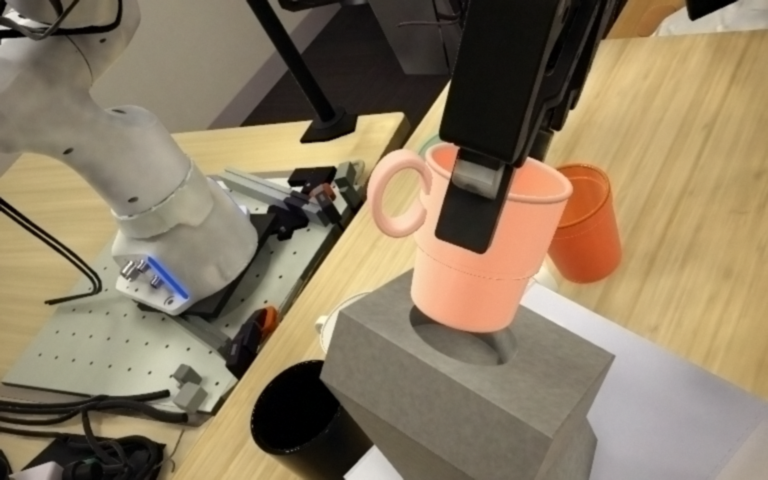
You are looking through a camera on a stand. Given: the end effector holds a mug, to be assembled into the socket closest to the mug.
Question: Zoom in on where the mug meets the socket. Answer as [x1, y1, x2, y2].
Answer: [320, 190, 540, 410]
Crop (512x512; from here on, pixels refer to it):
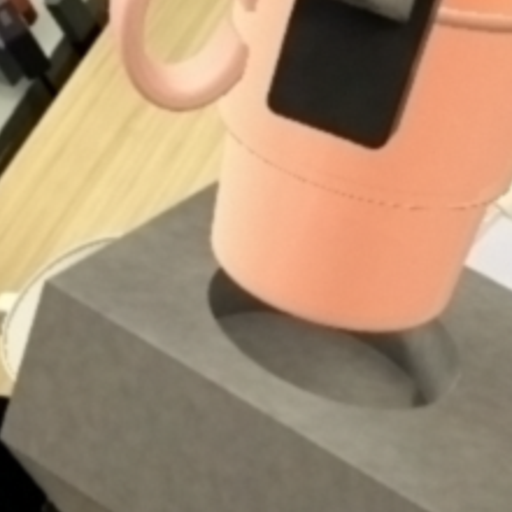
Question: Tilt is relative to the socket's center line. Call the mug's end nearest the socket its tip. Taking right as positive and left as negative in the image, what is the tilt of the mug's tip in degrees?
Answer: 4°
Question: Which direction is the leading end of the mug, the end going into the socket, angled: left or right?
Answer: right
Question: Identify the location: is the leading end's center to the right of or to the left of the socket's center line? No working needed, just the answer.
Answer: left
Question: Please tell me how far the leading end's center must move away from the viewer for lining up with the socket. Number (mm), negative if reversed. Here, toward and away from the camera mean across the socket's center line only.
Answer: -1
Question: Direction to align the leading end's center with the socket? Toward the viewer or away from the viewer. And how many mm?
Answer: 1 mm toward
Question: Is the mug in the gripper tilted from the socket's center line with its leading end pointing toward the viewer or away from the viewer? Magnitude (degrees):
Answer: 2° toward
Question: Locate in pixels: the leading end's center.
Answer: [328, 270]
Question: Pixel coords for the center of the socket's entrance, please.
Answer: [334, 325]
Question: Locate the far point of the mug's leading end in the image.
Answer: [347, 221]
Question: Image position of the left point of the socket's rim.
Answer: [211, 278]
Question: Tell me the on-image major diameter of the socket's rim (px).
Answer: 266
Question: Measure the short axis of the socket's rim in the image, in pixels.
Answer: 133
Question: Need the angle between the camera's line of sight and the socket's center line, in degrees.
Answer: 60
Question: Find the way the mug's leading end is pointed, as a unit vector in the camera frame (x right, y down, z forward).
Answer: [-0.20, 0.89, 0.40]
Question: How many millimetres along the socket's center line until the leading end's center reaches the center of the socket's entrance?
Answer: 10 mm
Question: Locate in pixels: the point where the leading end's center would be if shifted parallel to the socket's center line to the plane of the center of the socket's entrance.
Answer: [312, 313]
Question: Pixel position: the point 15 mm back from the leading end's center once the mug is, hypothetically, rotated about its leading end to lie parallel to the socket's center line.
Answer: [352, 204]
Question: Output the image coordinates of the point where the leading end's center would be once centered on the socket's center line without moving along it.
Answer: [351, 282]
